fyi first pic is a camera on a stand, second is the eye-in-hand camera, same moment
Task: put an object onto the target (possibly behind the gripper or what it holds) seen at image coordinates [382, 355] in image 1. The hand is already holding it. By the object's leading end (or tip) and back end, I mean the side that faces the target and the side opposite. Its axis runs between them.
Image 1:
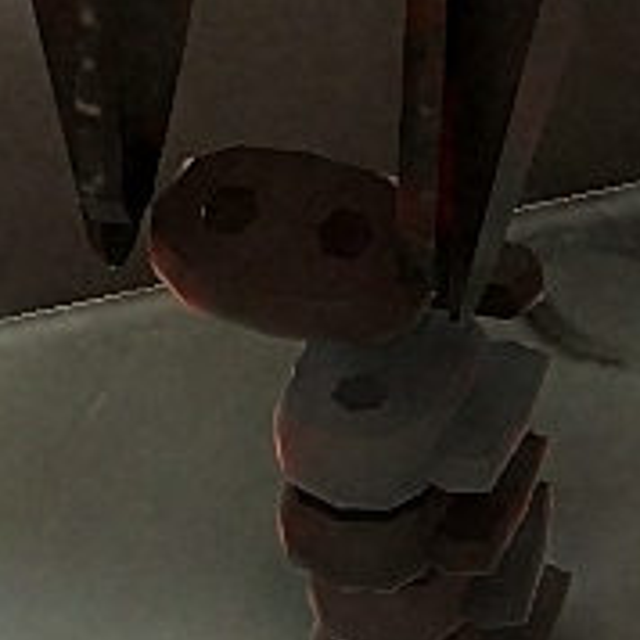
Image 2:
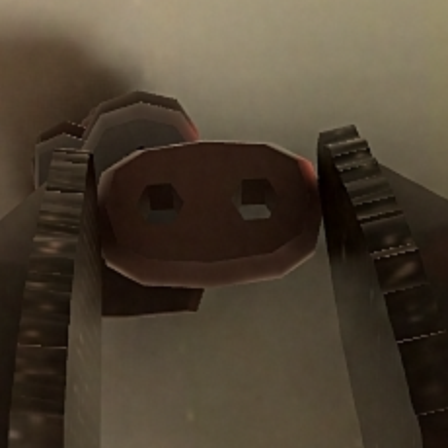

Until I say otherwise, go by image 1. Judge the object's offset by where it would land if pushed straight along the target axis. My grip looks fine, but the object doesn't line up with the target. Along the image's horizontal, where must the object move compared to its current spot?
To the right of it.

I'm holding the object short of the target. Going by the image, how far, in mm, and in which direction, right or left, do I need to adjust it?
5.5 mm, right

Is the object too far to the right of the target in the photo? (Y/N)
N

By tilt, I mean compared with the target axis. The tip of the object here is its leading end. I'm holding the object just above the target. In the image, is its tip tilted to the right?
Yes

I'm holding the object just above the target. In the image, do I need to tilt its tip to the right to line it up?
No

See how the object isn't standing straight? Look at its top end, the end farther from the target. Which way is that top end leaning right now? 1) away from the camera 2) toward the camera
2

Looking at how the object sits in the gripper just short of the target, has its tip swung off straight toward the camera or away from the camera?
Its tip has swung 23° away from the camera.

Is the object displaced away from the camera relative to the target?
Yes

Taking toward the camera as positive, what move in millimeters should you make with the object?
3.6 mm
